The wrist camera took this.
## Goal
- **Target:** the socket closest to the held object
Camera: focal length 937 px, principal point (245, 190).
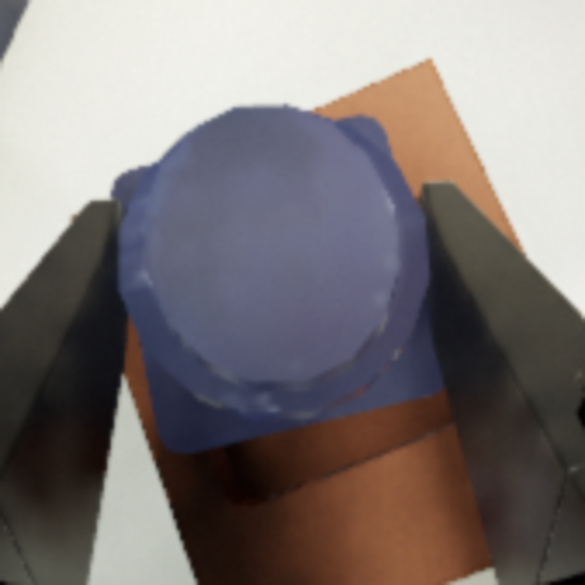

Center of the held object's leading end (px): (276, 279)
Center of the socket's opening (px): (309, 323)
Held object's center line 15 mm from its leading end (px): (273, 260)
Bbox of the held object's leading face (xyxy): [108, 114, 457, 459]
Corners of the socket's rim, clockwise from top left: (133, 248), (385, 139), (506, 405), (230, 515)
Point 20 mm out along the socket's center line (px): (291, 312)
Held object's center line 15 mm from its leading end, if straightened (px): (258, 267)
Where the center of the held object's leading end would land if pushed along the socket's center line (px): (281, 284)
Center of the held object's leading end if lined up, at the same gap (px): (305, 320)
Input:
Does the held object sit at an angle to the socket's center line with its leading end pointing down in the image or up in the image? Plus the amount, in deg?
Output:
Down, 3°
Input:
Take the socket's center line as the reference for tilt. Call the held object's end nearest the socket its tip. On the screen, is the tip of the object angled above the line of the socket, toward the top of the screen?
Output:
No
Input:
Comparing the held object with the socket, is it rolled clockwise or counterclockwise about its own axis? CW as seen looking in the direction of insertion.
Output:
Clockwise
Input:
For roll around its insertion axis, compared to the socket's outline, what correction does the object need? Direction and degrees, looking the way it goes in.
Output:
Counterclockwise 8°
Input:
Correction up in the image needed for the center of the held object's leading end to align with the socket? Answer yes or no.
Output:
No
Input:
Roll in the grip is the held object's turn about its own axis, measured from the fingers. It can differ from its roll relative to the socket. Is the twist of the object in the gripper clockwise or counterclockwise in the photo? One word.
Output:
counterclockwise
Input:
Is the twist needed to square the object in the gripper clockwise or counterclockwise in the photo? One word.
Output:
clockwise
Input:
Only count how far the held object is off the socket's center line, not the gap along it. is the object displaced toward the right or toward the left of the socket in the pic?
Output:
toward the left
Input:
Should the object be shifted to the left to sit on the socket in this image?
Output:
No
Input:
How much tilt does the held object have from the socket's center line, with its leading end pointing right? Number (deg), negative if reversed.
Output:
-7
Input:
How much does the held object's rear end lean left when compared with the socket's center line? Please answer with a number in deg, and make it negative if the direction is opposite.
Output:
-7
